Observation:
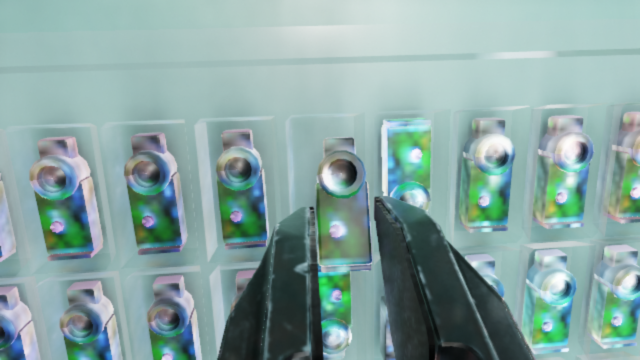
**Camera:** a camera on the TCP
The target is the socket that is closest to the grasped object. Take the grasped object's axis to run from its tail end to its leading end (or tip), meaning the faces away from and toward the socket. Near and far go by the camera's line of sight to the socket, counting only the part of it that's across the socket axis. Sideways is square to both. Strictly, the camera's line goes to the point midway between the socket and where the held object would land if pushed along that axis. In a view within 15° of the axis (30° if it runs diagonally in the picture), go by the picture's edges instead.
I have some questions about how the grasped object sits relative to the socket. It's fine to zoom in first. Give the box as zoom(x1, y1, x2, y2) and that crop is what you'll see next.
zoom(180, 40, 450, 310)
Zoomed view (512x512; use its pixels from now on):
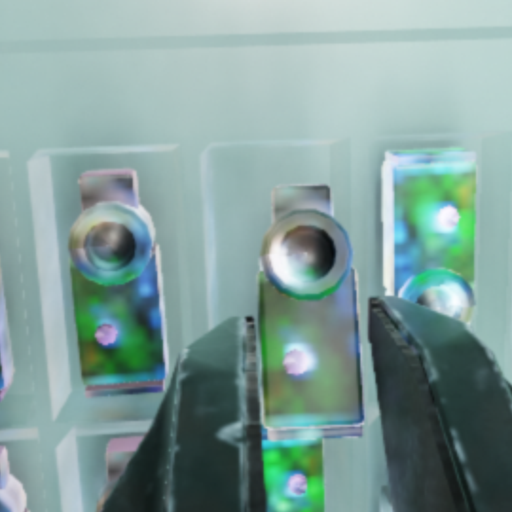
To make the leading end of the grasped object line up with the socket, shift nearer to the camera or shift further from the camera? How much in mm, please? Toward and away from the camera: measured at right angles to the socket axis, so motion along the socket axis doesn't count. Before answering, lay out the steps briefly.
Leading end at (305, 311), socket at (279, 279)
Gap along the axis ≈ 10.4 mm
Pushed straight in, it lands at (295, 291)
Its miss has a component of 18.0 px further from the camera
Scale that way ≈ 6.5 px/mm
Offset = 18.0 / 6.5 = 2.8 mm
=> nearer, 2.8 mm
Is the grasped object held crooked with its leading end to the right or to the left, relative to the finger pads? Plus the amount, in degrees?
0°
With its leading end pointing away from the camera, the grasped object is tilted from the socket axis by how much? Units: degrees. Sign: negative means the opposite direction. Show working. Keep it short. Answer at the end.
Leading end at (305, 311)
10 mm back along its center line: (310, 303)
If it were straight, that would be at (316, 334)
The difference has a component of 28.5 px nearer to the camera
At about 7.67 px/mm, that's 28.5 / 7.67 = 3.7 mm
Its tail end leans asin(3.7 / 10) = 22° that way, so its leading end points further from the camera
=> 22
